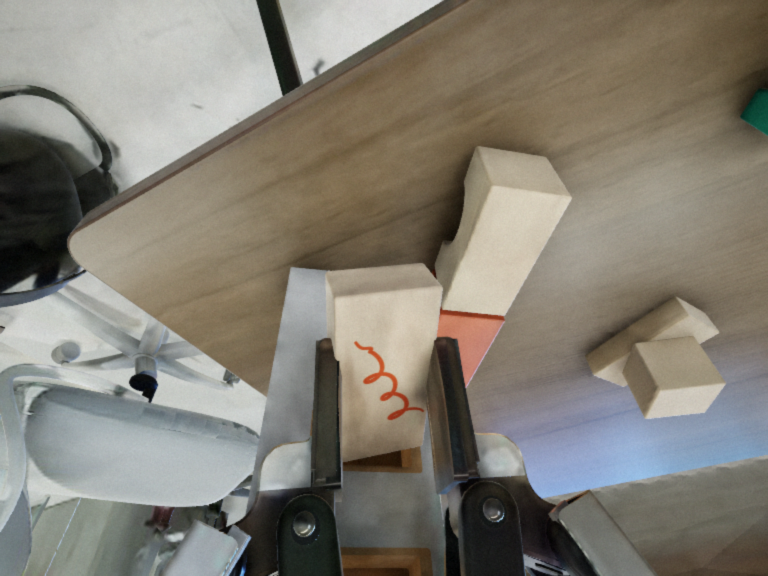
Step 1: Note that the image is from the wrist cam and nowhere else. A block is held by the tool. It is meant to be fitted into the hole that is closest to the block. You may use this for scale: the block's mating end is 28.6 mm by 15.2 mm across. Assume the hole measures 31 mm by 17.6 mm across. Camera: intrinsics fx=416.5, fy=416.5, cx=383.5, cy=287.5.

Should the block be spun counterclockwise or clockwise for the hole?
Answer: Clockwise

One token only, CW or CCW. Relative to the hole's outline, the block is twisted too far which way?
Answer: CCW

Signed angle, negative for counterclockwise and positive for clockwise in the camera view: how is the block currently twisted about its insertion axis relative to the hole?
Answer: -12°

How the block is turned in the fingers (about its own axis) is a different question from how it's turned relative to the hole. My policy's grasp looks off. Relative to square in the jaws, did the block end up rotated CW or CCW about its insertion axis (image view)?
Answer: CCW

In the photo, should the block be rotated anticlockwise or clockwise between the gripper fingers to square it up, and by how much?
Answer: It should be rotated 11° clockwise between the fingers.

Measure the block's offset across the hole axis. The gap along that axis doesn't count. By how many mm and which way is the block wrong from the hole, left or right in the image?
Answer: 3 mm right

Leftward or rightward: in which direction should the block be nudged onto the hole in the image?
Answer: Leftward

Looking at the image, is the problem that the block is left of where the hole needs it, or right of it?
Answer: It's right of it.

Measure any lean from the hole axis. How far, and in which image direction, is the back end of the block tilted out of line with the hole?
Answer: 11° to the left

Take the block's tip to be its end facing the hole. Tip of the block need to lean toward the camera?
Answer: No

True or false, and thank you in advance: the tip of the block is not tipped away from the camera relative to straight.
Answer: True

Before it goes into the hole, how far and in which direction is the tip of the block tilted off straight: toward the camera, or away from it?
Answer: 13° toward the camera
